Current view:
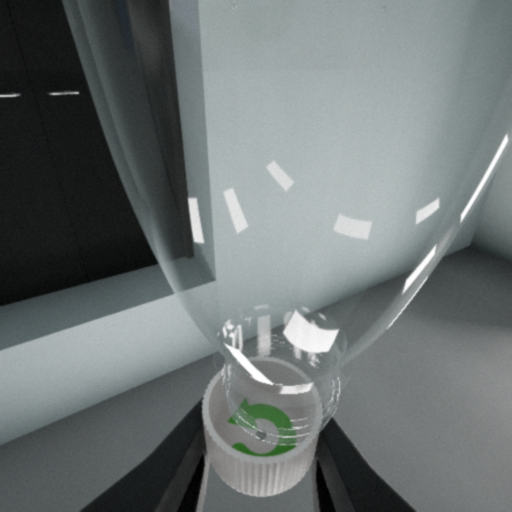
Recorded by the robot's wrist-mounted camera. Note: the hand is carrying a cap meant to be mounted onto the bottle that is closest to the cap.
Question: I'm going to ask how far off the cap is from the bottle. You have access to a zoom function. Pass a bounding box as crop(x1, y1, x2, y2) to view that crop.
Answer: crop(160, 250, 420, 510)
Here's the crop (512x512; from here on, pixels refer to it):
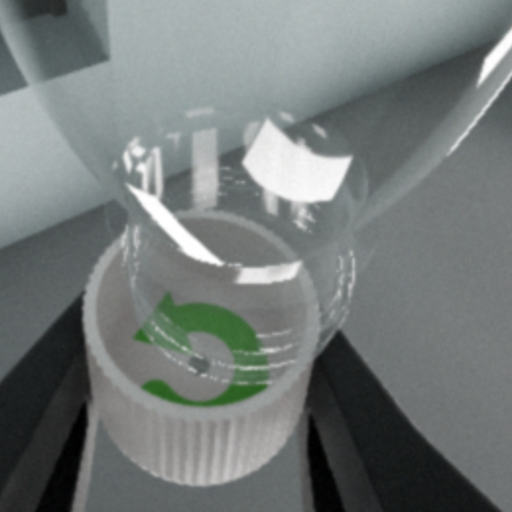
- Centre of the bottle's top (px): x=235, y=285
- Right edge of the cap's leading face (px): x=320, y=308
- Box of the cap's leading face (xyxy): [82, 208, 320, 422]
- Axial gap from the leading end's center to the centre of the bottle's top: 2 mm
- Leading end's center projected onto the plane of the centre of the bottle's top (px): x=201, y=289
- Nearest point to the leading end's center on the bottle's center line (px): x=235, y=295

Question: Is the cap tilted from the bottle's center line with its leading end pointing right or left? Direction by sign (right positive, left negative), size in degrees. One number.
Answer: 1

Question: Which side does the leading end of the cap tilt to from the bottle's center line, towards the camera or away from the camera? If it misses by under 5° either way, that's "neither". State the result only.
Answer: neither

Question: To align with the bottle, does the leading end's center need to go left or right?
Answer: Right

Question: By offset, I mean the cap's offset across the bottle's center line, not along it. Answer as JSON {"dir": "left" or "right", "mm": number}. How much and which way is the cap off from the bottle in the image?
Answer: {"dir": "left", "mm": 5}

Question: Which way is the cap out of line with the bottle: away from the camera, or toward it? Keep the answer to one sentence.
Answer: It is out of line toward the camera.
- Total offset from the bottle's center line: 5 mm
